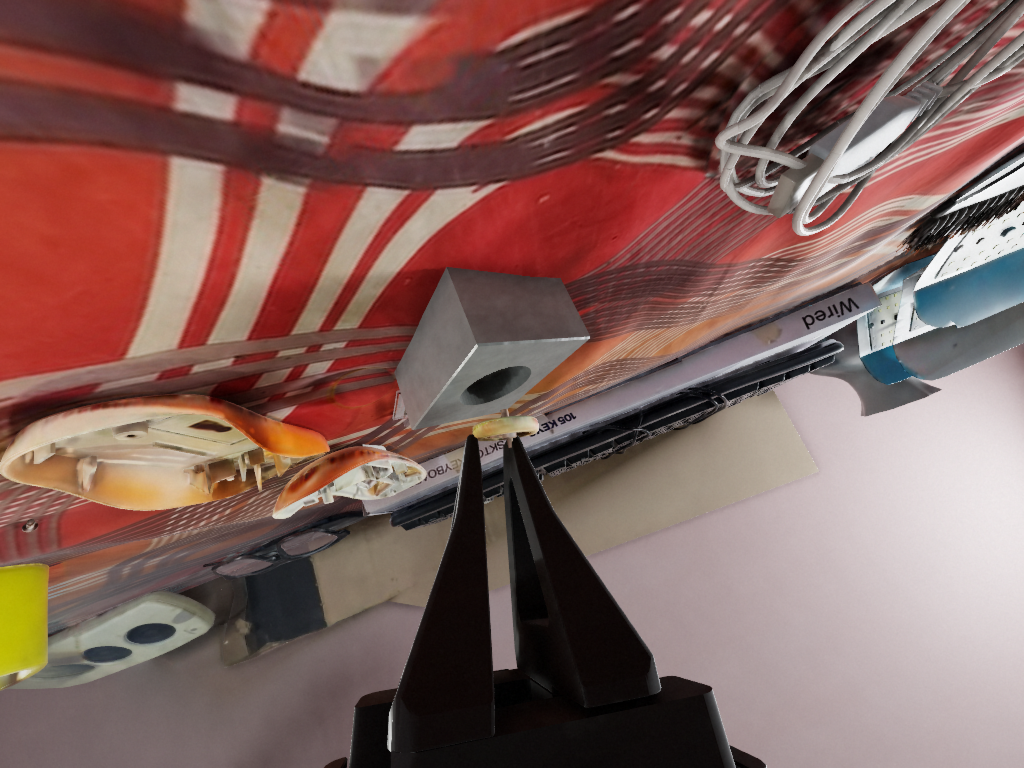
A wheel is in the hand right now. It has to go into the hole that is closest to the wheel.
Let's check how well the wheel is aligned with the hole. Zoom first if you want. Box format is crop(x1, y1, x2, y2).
crop(420, 340, 560, 480)
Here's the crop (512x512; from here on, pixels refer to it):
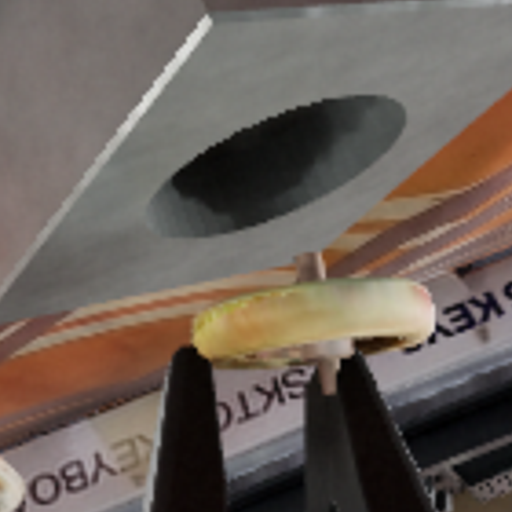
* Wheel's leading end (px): [307, 254]
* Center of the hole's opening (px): [277, 172]
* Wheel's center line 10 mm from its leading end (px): [319, 353]
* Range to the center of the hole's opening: 12.7 cm
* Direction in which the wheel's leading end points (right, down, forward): [-0.12, -0.96, 0.24]
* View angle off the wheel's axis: 80°
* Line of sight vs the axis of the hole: 72°
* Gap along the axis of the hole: 6.5 mm
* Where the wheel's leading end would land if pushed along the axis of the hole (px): [285, 197]
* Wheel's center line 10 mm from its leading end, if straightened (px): [343, 346]

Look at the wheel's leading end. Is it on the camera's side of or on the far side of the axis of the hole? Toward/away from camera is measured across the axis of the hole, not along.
Far side

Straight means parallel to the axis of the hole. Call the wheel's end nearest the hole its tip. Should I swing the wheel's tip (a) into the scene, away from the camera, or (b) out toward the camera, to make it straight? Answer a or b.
a

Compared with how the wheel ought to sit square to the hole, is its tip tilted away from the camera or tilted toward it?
Toward it

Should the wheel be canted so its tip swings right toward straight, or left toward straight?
Left

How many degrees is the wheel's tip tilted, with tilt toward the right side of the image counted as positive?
15°
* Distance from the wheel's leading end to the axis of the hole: 8.7 mm
